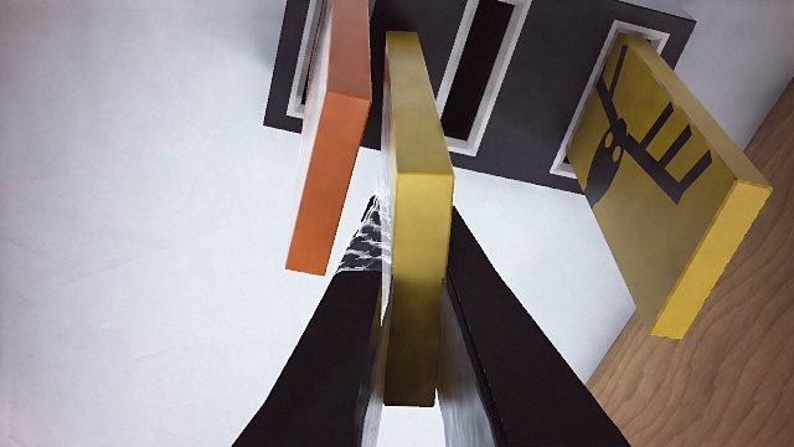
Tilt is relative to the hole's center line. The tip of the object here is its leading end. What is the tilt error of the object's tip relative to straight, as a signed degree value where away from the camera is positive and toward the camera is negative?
+10°

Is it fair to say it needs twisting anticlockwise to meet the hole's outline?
No

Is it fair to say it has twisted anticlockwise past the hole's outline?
Yes

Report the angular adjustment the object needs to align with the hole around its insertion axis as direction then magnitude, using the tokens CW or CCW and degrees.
CW 11

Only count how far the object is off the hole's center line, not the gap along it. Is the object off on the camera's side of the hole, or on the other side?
the other side

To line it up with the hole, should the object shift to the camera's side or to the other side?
the camera's side

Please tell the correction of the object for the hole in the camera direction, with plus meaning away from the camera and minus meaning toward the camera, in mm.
-1 mm

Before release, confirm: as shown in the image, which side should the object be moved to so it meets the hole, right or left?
Right

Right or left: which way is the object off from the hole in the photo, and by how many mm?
Left, 19 mm
